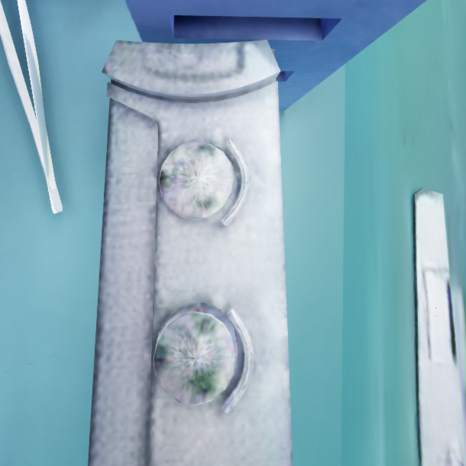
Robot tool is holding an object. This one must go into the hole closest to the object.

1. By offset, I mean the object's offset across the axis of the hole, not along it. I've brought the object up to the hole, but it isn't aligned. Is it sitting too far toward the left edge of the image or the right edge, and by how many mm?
The left edge, 14.4 mm
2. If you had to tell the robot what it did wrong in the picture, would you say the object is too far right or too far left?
I'd say it's too far left.
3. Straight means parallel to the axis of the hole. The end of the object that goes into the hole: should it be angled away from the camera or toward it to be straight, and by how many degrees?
Away from the camera, 2.8°
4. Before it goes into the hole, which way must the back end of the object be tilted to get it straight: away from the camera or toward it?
The back end must be tilted 2.8° toward the camera.
